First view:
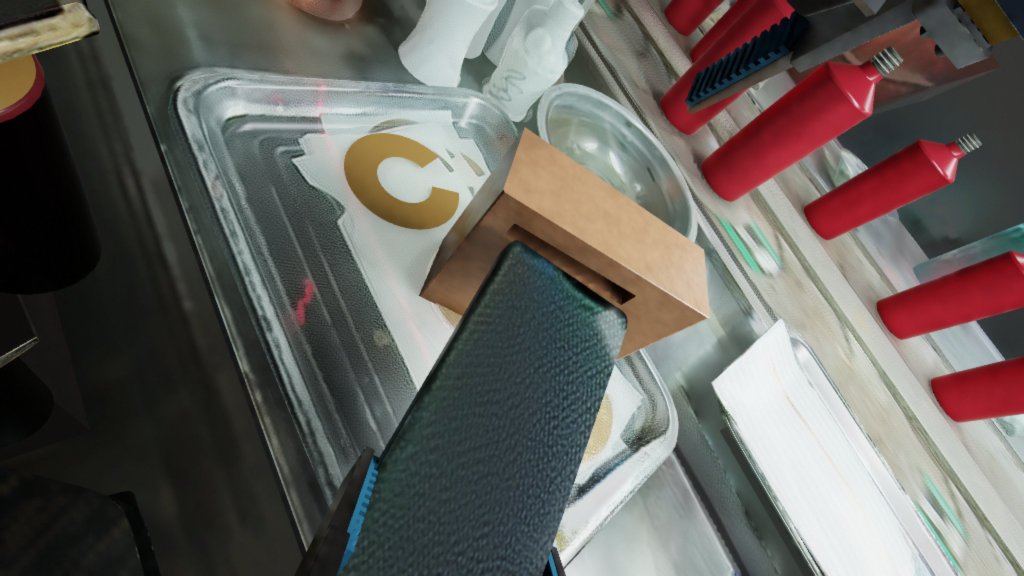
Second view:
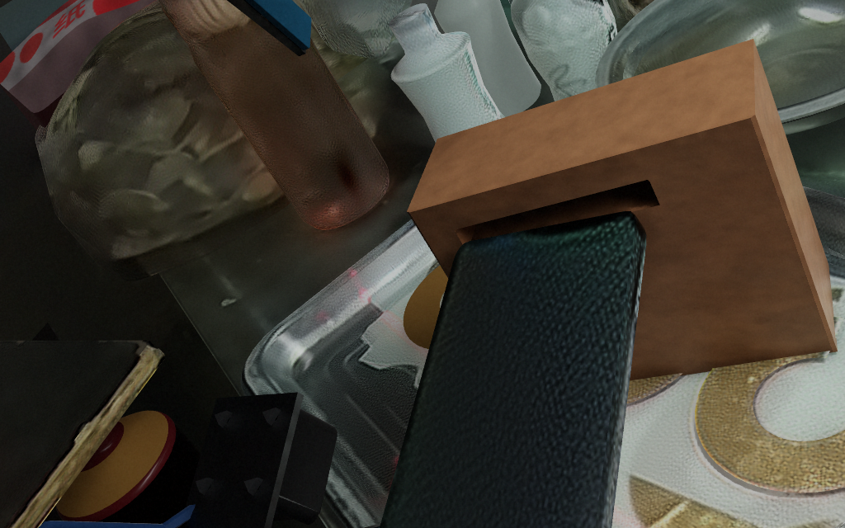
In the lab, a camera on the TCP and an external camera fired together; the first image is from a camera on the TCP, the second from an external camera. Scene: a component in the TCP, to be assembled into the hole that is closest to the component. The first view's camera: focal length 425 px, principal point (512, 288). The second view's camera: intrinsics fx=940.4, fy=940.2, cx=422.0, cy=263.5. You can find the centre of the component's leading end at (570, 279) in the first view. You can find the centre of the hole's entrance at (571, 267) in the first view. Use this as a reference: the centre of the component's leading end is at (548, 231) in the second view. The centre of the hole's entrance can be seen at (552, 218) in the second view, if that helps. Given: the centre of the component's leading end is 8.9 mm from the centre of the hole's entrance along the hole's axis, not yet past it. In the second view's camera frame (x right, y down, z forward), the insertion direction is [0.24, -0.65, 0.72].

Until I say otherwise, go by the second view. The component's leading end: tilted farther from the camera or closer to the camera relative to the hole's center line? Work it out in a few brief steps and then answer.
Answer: If it were straight, the component would be seen about 40° from end-on
It's seen about 55° from end-on
Its back end leans 55 - 40 = 15° farther from the camera, so its leading end points closer to the camera
So: Closer
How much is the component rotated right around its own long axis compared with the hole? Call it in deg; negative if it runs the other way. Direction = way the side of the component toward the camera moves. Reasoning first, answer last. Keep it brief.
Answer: Across its leading end, its midline runs from (469, 246) to (637, 215)
Matched to the hole, that would run from (467, 243) to (639, 218)
So it's rolled about 3° left
So: -3
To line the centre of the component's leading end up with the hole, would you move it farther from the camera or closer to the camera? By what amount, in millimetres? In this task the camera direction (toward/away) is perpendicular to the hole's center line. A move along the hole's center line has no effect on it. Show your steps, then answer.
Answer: The second view: leading end at (548, 231), hole at (552, 218)
The first view: leading end at (570, 279), hole at (571, 267)
Let g be the gap along the axis, d the offset away from the second view's camera, and s the offset to the right in the second view
s ≈ -0.1 mm
In the second view it looks 5.2 mm out along the axis: 0.63 g + 0.78 d = 5.2
In the first view it looks 0.4 mm across the axis (right is positive): -0.9 d + 0.43 s = 0.4
Solving: g = 8.9 mm, d = -0.5 mm
So: 0.5 mm farther
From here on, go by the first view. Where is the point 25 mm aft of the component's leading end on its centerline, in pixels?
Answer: (552, 319)
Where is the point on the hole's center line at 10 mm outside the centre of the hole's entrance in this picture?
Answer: (569, 281)
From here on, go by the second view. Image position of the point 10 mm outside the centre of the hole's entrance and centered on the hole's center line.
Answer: (548, 234)
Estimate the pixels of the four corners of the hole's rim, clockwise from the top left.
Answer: (454, 230), (648, 179), (660, 205), (467, 252)
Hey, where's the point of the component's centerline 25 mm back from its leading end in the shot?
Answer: (537, 287)
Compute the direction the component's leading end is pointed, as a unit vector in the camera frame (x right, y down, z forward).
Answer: [0.24, -0.82, 0.52]
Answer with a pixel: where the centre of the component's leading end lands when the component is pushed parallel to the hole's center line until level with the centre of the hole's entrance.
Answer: (552, 217)
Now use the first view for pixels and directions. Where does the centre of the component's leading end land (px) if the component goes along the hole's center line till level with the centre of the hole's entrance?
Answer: (572, 266)
